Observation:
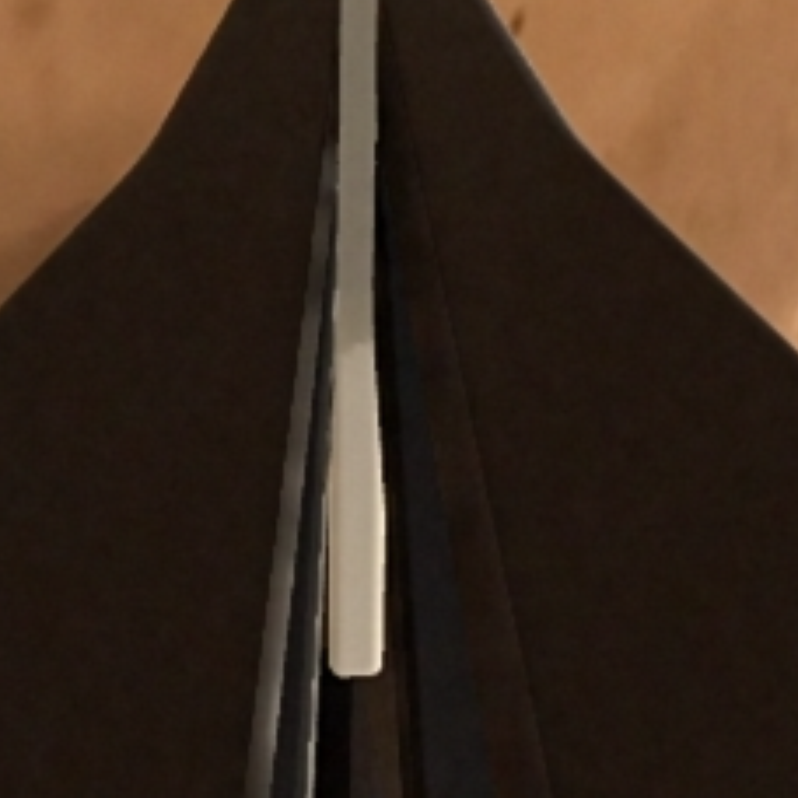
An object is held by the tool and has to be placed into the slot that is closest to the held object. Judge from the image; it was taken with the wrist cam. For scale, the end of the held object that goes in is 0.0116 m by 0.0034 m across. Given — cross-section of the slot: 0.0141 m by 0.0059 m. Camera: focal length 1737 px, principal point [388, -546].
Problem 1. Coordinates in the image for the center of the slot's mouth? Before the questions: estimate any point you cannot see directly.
[328, 739]
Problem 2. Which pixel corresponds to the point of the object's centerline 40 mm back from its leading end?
[360, 71]
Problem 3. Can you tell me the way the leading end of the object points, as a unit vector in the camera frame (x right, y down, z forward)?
[-0.01, 0.98, 0.22]
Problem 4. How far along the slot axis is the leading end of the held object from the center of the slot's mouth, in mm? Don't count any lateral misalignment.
7.6 mm
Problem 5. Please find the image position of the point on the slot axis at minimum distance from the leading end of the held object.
[330, 640]
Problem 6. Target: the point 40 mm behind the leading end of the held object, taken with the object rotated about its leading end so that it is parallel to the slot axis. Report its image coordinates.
[365, 54]
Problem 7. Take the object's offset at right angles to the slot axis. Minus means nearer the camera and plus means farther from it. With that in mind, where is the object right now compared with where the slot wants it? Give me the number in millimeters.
+2.9 mm
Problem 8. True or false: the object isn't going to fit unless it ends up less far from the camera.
True
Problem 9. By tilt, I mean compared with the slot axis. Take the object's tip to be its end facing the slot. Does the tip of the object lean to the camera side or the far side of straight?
It leans to the far side, by 3°.
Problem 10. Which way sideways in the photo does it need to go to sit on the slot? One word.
left
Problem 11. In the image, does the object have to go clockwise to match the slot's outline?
No.
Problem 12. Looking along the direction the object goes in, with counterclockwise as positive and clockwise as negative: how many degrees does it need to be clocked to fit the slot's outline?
10°
